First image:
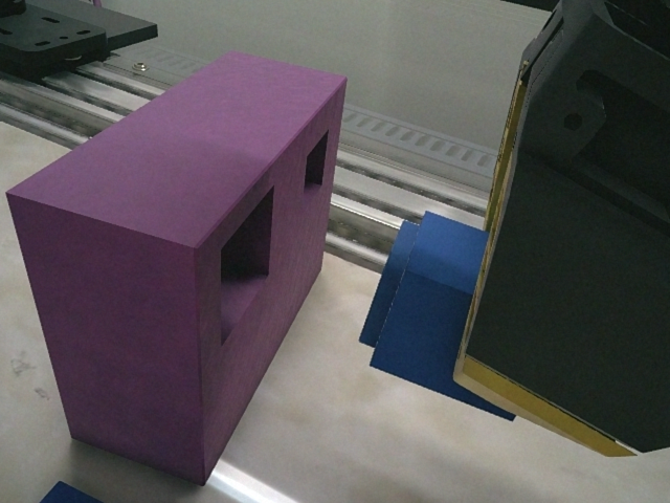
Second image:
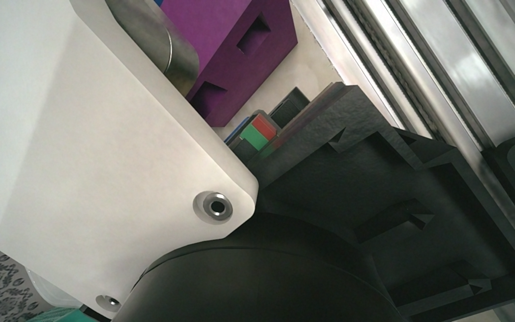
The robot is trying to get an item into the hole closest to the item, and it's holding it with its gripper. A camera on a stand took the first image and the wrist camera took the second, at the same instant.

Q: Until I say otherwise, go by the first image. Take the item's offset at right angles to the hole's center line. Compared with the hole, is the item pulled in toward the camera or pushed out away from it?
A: Pushed out
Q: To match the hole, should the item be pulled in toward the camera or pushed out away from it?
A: Pulled in
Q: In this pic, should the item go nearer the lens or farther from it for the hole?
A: Nearer
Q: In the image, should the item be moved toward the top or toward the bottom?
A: Bottom
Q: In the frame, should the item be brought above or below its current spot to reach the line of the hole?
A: Below
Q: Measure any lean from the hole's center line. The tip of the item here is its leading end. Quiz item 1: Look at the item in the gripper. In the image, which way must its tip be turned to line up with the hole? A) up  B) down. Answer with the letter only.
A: B
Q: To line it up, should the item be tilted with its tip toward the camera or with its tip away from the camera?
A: Tilt it 3° with its tip away from the camera.
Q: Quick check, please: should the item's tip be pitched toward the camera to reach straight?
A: No
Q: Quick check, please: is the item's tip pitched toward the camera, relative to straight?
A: Yes
